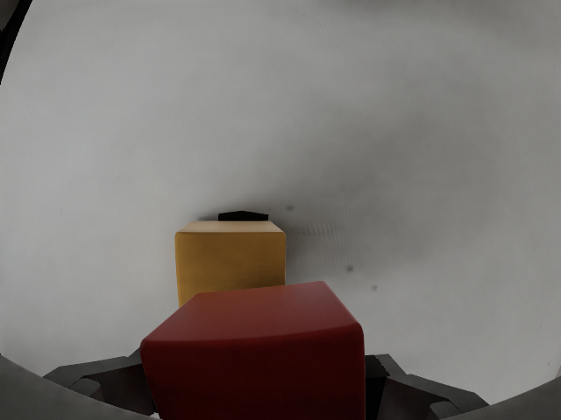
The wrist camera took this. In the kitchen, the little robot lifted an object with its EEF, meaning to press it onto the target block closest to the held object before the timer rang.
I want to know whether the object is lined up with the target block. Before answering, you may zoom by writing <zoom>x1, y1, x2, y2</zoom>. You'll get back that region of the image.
<zoom>130, 130, 420, 420</zoom>
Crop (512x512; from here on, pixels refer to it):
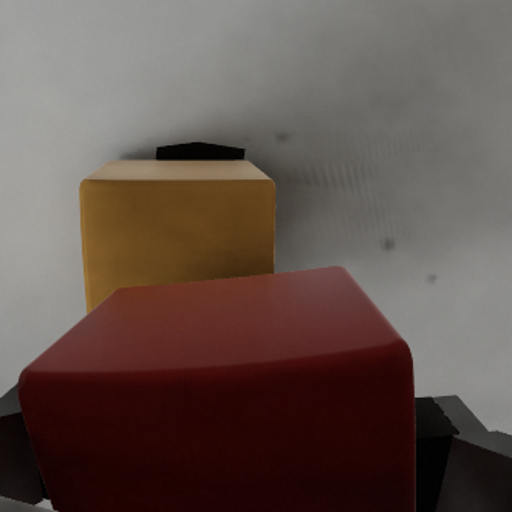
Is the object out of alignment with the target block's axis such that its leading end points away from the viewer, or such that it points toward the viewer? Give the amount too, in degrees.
7° away
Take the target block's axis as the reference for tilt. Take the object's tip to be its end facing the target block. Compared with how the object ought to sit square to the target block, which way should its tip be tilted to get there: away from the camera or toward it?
Toward it
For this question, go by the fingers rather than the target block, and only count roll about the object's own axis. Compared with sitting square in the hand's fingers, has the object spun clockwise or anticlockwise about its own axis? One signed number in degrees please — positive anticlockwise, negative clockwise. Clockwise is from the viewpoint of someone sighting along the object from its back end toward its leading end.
10
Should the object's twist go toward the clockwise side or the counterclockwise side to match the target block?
clockwise
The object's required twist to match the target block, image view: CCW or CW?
CW
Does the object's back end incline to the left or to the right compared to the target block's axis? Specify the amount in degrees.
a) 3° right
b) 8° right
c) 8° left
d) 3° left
c
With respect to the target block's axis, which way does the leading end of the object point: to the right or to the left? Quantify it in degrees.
8° right
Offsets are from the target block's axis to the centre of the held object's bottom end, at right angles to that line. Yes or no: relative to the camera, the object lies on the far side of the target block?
Yes
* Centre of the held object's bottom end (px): (243, 384)
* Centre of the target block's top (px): (178, 277)
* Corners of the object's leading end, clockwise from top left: (114, 286), (345, 262), (361, 461), (154, 479)
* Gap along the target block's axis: 24.8 mm
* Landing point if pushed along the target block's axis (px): (230, 334)
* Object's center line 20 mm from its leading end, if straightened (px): (258, 442)
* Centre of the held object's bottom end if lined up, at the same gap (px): (179, 318)
